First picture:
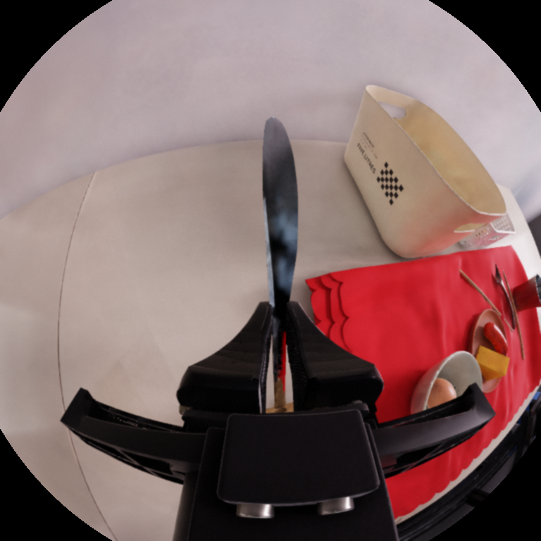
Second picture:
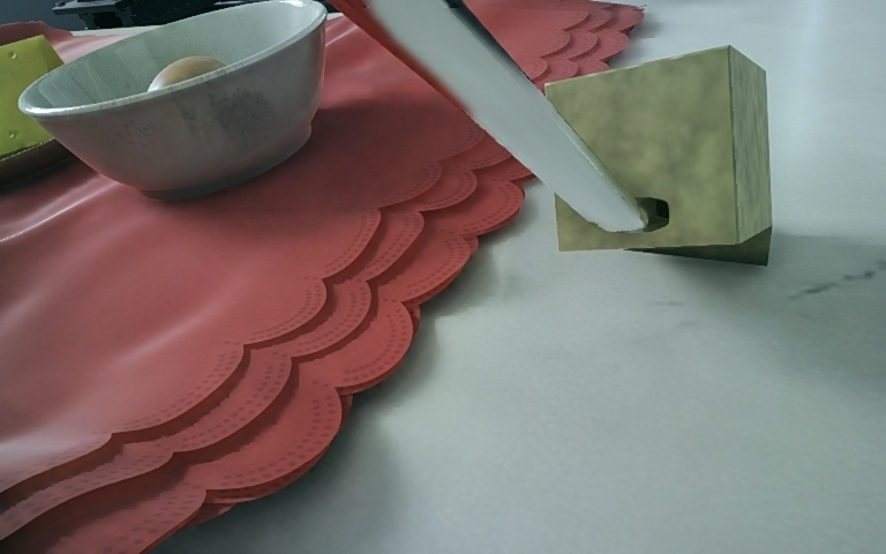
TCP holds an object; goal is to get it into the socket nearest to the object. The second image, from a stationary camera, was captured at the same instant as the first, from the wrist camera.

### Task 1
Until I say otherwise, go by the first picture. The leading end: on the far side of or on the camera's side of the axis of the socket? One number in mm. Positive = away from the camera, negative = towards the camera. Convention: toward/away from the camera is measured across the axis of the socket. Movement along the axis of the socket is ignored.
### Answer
+1.6

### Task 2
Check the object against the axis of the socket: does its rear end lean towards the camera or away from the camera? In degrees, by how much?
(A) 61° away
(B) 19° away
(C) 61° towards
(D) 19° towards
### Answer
D

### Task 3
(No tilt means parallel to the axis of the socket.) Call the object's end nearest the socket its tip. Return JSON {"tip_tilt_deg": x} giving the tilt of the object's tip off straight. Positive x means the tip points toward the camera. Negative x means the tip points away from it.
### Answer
{"tip_tilt_deg": -19}

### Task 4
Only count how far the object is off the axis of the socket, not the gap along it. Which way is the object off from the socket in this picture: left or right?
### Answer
right

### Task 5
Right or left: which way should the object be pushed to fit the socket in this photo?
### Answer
It should be pushed to the left.

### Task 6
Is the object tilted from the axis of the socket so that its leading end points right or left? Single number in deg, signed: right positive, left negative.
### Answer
0
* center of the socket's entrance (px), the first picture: (279, 410)
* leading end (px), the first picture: (279, 406)
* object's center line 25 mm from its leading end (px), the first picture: (279, 393)
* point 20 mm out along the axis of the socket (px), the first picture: (278, 395)
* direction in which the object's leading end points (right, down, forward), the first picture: [0.03, 0.90, 0.44]
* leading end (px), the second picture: (623, 223)
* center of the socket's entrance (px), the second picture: (634, 215)
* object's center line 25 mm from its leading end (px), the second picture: (588, 189)
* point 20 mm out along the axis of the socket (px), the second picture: (600, 223)
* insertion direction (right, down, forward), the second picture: [0.57, -0.15, 0.81]
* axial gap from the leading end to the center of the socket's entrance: 3.9 mm
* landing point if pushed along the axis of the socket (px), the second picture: (629, 222)
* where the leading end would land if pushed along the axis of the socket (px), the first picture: (279, 409)

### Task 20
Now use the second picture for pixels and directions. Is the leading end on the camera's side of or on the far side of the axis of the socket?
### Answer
far side

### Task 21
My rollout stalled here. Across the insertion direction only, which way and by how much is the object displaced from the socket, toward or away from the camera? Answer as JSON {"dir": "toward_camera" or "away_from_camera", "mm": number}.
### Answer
{"dir": "away_from_camera", "mm": 1.4}
